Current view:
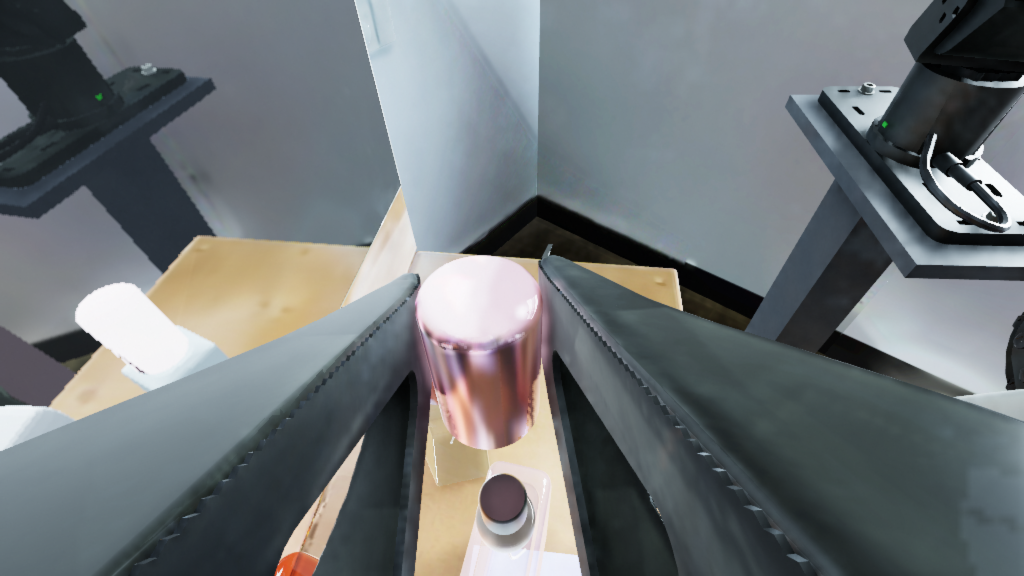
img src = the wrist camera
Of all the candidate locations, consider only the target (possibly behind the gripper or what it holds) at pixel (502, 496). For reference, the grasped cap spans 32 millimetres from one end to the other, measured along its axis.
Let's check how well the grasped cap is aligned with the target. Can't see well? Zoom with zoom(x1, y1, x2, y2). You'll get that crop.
zoom(300, 190, 680, 570)
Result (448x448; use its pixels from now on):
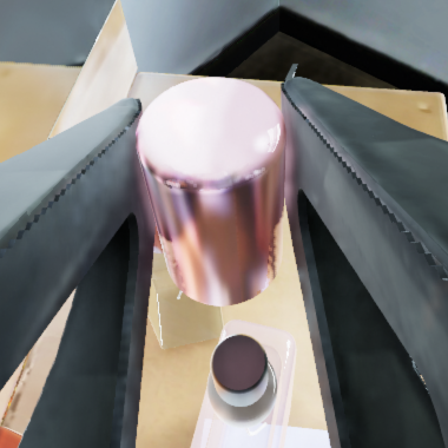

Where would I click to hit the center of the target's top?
(239,361)

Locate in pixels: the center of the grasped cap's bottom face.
(224,251)

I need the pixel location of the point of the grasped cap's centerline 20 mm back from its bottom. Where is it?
(215,174)

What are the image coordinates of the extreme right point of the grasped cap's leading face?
(281,243)

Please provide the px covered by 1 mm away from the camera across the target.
5.2

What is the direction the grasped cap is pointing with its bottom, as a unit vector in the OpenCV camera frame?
[0.03, 0.71, 0.70]

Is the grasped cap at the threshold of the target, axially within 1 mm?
No

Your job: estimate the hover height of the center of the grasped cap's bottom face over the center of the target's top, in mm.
32

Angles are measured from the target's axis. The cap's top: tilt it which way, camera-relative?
Toward the camera.

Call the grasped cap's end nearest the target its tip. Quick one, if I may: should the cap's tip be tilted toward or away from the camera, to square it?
Away

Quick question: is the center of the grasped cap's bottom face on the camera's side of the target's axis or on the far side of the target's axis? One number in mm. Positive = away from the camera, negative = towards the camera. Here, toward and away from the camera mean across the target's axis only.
+7

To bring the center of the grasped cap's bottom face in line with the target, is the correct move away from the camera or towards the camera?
Towards
